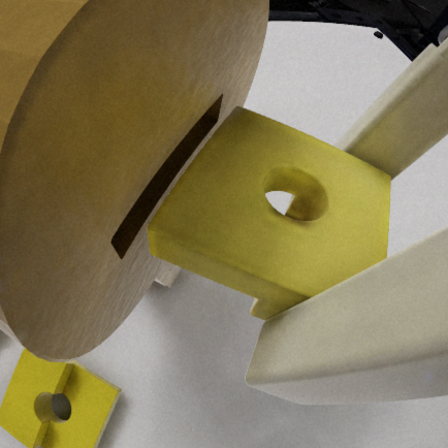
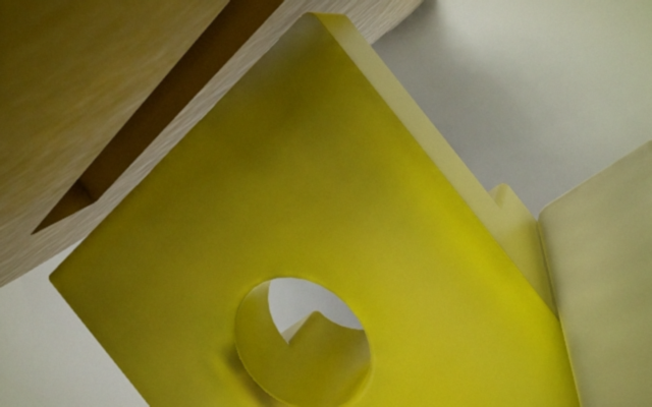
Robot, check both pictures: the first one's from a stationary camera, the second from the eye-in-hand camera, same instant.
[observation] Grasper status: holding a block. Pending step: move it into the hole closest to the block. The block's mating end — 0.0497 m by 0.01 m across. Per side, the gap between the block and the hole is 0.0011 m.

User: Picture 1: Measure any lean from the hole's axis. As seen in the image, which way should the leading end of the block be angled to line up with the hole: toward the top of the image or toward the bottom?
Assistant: top
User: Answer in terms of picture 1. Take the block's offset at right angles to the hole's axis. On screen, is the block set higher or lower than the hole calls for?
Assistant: higher
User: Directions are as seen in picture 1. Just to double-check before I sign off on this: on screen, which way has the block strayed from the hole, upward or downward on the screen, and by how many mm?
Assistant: Upward, 3 mm
